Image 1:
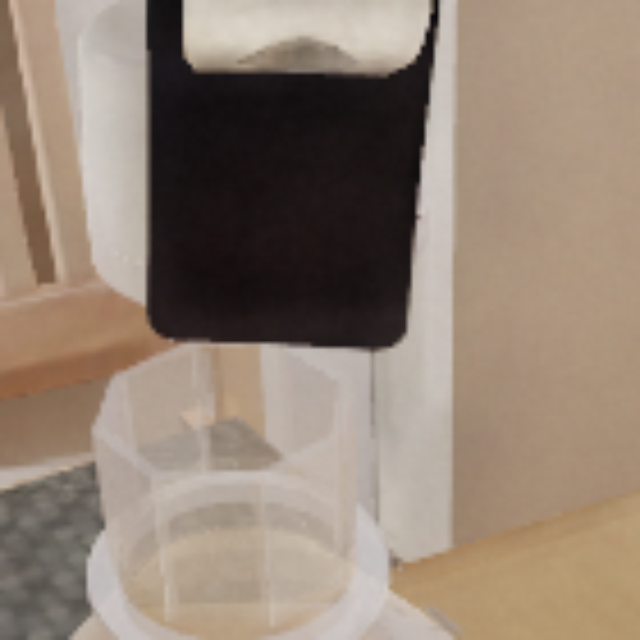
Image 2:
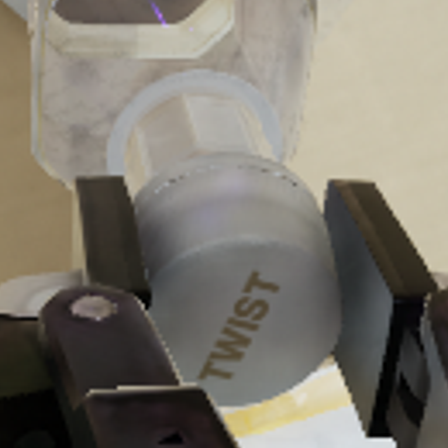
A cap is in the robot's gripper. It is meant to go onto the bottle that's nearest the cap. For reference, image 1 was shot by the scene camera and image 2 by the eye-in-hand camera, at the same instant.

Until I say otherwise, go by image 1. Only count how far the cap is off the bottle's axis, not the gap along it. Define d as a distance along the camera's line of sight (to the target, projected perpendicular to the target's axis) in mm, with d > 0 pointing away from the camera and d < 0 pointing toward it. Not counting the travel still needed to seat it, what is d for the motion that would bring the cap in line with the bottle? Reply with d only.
-2

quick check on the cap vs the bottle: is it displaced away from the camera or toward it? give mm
away from the camera, 2 mm

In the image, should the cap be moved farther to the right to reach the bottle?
No
